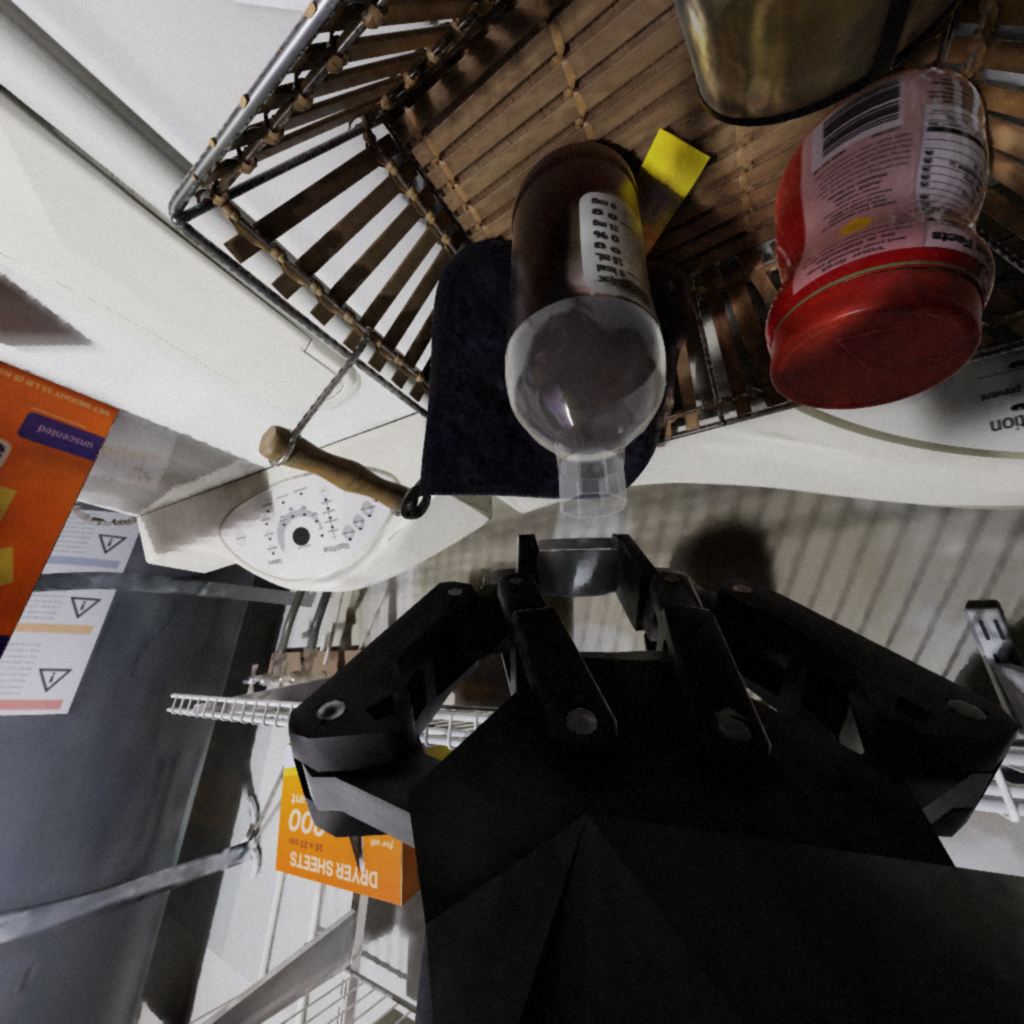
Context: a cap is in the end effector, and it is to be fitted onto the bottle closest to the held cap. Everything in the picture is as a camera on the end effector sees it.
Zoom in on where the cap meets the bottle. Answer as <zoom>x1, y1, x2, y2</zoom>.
<zoom>490, 460, 680, 650</zoom>
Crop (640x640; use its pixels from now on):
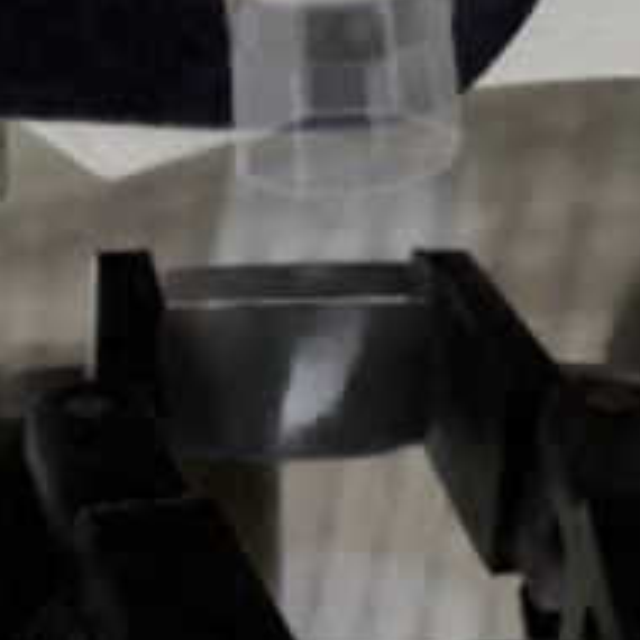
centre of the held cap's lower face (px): (293, 265)
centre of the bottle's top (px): (345, 156)
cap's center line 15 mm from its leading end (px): (298, 396)
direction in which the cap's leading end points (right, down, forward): [-0.02, -1.00, 0.09]
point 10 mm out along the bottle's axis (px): (351, 239)
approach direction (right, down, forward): [0.02, -0.92, 0.39]
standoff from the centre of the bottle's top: 10.7 mm
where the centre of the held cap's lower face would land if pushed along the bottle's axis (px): (289, 180)
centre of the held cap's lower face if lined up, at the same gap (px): (351, 244)
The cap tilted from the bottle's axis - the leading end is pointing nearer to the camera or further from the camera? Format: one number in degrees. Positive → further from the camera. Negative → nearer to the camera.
-18
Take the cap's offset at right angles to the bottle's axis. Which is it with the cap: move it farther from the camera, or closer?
Move it closer to the camera, 6.2 mm.
